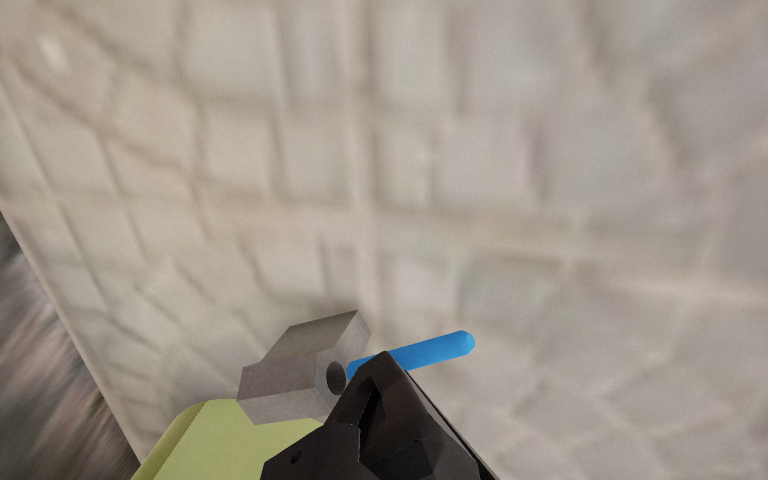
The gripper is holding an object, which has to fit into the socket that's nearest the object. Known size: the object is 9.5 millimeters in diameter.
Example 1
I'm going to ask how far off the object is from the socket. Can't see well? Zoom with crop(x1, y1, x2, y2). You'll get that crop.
crop(320, 310, 450, 440)
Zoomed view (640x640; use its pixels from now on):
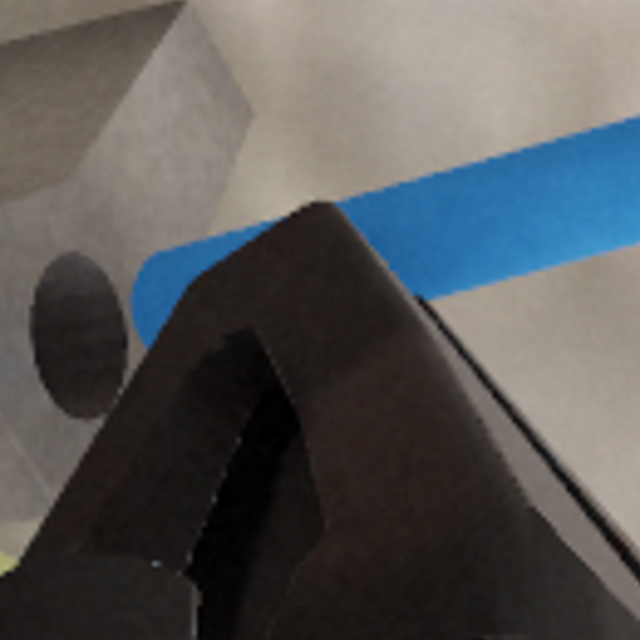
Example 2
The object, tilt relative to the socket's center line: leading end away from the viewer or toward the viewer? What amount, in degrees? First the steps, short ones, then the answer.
If it were straight, the object would be seen about 57° from end-on
It's seen about 47° from end-on
Its back end leans 57 - 47 = 10° toward the viewer, so its leading end points away from the viewer
Final answer: away, 10 degrees
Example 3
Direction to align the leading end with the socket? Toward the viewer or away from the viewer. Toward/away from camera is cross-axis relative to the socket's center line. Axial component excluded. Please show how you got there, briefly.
Leading end at (165, 311), socket at (80, 335)
Gap along the axis ≈ 6.6 mm
Pushed straight in, it lands at (100, 322)
Its miss has a component of 22.2 px away from the viewer
Scale that way ≈ 6.95 px/mm
Offset = 22.2 / 6.95 = 3.2 mm
Final answer: toward
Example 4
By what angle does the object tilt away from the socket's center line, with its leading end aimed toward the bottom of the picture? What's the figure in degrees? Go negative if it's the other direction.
4
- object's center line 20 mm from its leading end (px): (348, 260)
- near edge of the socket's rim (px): (31, 344)
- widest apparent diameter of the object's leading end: 118 px
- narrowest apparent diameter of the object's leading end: 78 px
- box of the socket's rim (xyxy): [30, 253, 127, 420]
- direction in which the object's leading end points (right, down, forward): [-0.75, 0.35, 0.56]
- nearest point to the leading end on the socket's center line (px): (145, 324)
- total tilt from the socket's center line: 10 degrees
